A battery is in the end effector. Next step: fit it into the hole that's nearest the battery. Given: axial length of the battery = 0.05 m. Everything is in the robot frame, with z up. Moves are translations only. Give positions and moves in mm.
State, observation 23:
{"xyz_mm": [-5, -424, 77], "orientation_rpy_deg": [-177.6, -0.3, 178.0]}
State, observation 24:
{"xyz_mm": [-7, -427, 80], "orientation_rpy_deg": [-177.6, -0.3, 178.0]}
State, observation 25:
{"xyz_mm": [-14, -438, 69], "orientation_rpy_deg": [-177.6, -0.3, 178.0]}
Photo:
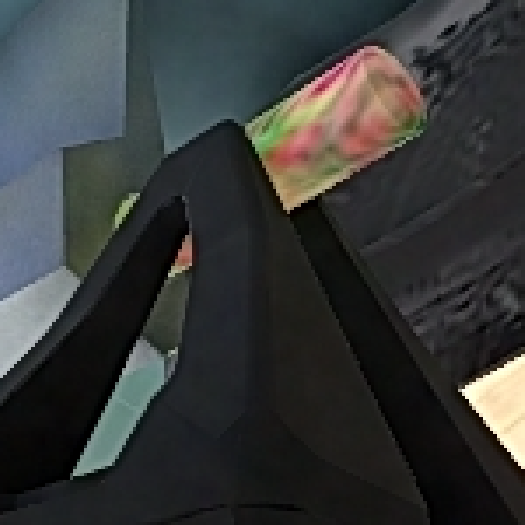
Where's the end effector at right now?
[-14, -438, 69]
